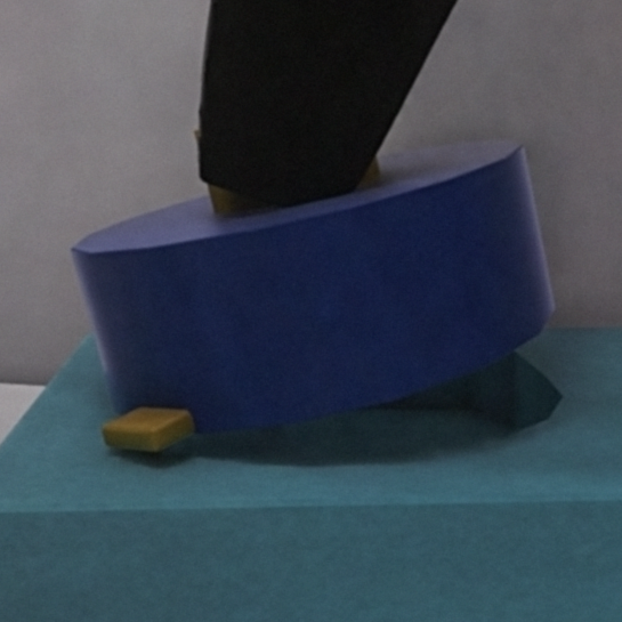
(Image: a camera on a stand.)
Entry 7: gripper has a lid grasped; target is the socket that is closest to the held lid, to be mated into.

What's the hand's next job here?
Swing the lid's tail end 12.8° right, pivoting on its bottom. Move the lid 1.7 mm right and 8.2 mm farther from the camera. Then guide it straight in.
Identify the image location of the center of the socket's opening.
[344, 388]
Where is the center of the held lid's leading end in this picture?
[334, 351]
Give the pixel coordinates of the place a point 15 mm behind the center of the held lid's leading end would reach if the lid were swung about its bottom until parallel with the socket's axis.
[334, 259]
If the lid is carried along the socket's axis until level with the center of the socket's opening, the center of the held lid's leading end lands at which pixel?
[334, 401]
